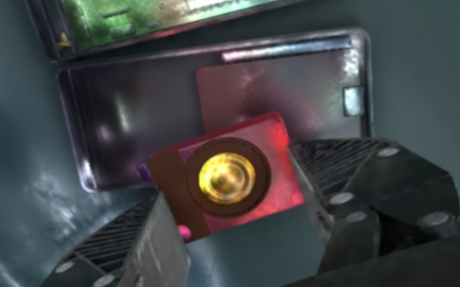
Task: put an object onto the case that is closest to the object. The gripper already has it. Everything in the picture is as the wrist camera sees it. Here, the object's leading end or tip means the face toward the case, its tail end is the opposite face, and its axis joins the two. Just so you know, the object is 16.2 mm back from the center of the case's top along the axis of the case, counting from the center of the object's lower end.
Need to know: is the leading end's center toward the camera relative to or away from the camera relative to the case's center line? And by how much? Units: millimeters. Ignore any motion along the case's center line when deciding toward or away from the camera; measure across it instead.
15 mm away
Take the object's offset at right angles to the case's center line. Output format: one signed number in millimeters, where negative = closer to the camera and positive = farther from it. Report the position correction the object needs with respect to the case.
-15
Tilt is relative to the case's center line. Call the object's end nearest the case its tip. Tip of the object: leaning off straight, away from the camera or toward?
Away
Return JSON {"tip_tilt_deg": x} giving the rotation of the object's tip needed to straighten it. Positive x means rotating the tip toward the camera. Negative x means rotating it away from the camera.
{"tip_tilt_deg": 2.9}
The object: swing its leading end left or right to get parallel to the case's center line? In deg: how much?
4.4° right
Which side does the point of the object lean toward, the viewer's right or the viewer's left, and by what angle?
The viewer's left, 4.4°
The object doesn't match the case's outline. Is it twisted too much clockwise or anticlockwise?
anticlockwise
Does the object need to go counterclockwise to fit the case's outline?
No
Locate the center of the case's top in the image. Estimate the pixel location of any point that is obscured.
[215, 116]
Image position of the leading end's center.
[227, 174]
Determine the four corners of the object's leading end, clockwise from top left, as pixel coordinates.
[146, 154], [278, 108], [306, 194], [180, 236]
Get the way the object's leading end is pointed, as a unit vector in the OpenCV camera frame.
[-0.02, -0.30, 0.95]
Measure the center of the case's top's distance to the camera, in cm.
18.5 cm
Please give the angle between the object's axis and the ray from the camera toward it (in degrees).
20.7
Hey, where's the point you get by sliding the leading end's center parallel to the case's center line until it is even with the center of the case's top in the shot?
[229, 158]
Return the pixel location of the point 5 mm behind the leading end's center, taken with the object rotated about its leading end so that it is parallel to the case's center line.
[226, 180]
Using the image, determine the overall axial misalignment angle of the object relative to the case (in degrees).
5.2
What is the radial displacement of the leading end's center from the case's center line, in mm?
17
